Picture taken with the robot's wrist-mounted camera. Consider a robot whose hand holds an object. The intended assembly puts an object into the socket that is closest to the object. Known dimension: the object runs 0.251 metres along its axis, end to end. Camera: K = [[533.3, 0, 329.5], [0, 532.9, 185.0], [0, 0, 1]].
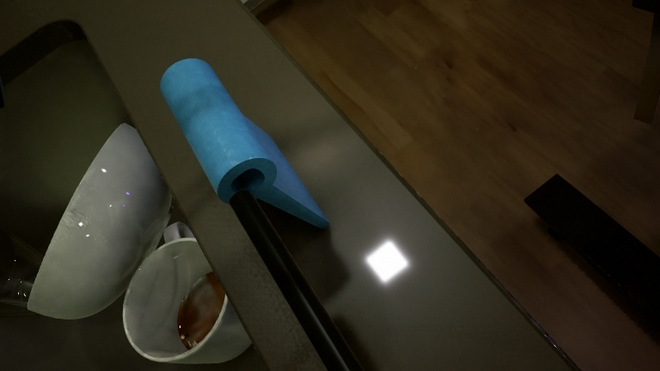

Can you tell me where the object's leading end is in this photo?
(239, 196)

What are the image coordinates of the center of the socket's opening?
(248, 182)

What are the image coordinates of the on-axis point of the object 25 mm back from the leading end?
(272, 250)

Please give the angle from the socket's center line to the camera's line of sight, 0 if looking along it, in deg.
52.2°

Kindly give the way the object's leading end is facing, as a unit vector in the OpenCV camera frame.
[-0.50, -0.64, 0.59]

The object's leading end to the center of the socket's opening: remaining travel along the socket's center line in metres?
0.009 m

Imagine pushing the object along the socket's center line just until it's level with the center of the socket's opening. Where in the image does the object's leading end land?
(229, 179)

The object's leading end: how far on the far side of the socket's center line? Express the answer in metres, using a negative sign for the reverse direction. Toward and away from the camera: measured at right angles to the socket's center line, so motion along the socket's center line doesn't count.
-0.007

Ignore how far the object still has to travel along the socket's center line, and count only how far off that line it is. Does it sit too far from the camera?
No.

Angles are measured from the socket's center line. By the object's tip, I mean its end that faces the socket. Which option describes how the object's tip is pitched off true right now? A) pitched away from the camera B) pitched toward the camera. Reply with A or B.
A

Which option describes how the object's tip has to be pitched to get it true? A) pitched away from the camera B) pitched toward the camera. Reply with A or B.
B
